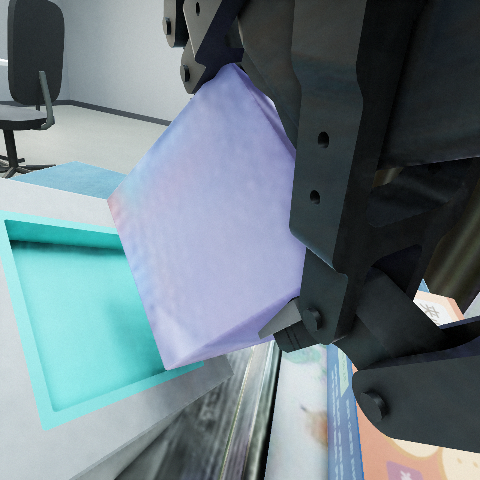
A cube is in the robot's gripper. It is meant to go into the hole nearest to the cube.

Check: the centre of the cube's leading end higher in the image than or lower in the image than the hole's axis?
Lower
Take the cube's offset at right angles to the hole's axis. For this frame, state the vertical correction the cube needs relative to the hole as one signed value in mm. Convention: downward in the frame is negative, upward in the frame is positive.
+13 mm
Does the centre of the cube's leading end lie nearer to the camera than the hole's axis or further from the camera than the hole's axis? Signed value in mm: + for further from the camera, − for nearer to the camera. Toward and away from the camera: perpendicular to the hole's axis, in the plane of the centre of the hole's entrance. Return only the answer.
+16
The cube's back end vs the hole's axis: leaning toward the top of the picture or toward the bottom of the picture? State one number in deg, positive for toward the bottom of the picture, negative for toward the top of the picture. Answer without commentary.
-4
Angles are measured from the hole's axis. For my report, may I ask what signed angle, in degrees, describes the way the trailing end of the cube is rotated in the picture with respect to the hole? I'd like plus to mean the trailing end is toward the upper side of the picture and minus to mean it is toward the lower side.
+4°
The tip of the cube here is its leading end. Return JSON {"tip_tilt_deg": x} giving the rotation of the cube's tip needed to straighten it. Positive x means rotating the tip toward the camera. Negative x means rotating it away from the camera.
{"tip_tilt_deg": 4}
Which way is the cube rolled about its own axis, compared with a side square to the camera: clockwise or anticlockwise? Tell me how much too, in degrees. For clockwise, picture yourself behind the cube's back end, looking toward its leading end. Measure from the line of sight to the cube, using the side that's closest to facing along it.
23 deg clockwise
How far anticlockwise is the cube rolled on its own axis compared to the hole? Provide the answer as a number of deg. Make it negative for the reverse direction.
-4
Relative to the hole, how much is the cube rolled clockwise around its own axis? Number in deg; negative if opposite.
+4
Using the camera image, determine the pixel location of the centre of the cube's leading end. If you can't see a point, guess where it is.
(199, 277)
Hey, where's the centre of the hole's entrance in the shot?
(114, 299)
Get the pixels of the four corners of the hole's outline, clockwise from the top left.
(3, 219), (145, 234), (196, 358), (56, 424)
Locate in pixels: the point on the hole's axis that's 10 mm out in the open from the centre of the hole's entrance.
(129, 289)
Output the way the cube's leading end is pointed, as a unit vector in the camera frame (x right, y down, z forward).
[-0.70, 0.56, 0.44]
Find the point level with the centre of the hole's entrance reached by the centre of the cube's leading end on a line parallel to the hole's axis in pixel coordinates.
(152, 308)
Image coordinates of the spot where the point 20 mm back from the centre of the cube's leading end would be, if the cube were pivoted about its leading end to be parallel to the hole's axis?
(234, 254)
